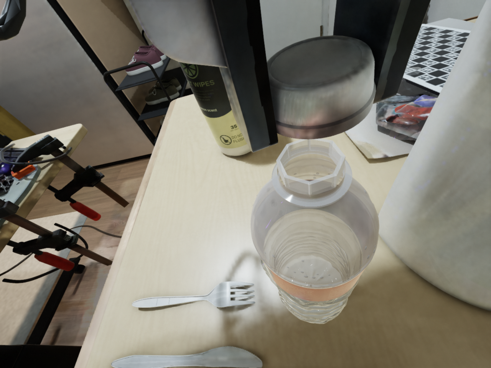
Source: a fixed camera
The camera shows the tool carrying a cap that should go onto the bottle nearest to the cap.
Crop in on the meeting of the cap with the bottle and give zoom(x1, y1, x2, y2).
zoom(190, 10, 440, 260)
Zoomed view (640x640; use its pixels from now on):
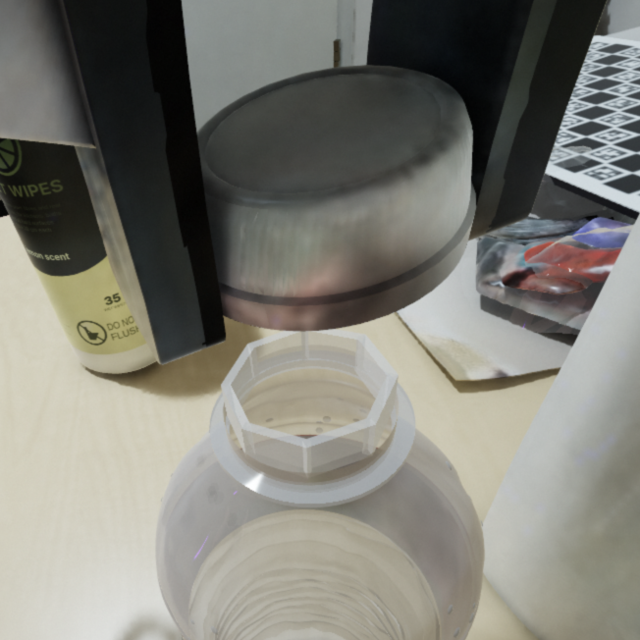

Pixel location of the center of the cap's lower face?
(315, 235)

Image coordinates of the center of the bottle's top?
(305, 379)

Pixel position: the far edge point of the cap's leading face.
(313, 163)

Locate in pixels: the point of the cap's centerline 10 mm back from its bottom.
(315, 142)

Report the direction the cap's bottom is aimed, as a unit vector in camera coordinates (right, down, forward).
[0.24, 0.58, 0.78]

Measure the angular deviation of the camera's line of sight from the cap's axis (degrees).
56°

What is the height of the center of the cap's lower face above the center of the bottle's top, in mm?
24 mm

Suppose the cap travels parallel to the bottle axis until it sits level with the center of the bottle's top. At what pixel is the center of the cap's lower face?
(315, 389)

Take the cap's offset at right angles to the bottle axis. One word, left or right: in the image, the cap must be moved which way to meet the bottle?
left

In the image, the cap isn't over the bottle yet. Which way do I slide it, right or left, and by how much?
Left, 1 mm

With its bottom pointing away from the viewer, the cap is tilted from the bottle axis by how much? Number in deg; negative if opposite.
2

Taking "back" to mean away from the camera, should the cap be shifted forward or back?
back

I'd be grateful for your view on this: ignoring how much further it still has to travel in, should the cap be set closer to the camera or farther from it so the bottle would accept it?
farther

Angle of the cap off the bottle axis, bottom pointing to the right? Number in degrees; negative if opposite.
0
